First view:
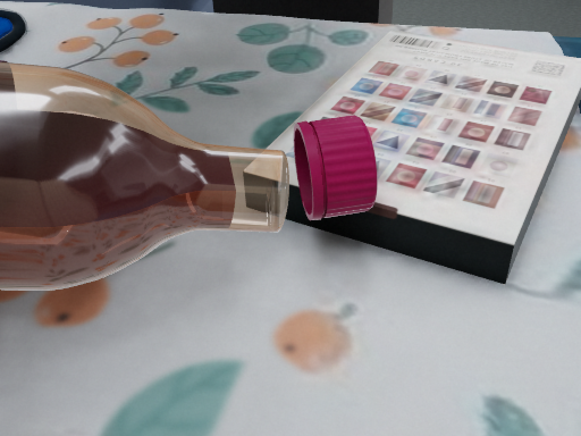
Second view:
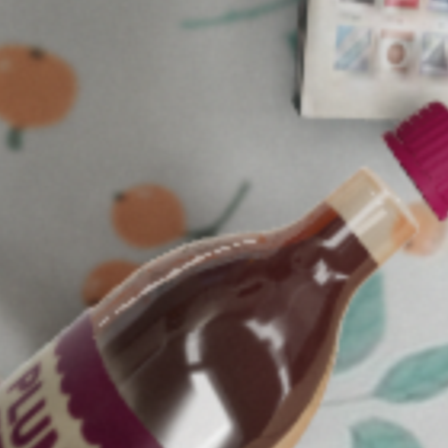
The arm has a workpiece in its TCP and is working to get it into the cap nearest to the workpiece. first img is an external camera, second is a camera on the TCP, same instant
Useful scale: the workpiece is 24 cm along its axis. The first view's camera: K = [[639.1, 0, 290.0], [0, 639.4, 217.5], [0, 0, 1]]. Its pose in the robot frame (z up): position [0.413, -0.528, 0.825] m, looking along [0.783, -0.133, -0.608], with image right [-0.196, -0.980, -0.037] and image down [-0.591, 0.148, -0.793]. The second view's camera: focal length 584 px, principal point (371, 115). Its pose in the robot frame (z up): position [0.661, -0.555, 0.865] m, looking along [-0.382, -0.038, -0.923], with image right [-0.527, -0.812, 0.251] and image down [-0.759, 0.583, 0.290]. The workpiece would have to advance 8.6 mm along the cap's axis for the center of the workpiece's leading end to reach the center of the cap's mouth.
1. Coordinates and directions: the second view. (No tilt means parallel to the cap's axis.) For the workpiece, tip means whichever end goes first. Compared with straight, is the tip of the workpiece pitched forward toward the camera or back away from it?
The tip is pitched back away from the camera.

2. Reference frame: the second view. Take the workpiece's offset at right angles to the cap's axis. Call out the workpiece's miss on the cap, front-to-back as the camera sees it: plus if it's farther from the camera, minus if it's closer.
+5 mm

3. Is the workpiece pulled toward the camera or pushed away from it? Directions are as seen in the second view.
pushed

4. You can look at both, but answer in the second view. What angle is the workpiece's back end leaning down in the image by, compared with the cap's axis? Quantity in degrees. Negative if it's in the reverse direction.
7
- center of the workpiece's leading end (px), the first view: (279, 191)
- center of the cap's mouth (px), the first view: (303, 172)
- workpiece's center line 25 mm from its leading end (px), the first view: (197, 186)
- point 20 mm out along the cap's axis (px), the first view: (239, 181)
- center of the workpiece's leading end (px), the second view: (390, 198)
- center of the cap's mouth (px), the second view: (411, 178)
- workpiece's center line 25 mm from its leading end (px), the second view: (327, 256)
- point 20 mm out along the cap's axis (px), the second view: (355, 218)
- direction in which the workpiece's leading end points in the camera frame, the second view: [0.73, -0.63, 0.25]
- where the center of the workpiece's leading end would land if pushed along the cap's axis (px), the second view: (413, 181)
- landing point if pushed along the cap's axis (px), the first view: (306, 187)

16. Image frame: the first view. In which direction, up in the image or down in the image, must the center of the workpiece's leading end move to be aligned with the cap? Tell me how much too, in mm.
up, 5 mm

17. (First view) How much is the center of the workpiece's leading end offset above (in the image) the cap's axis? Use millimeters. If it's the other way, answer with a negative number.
-5
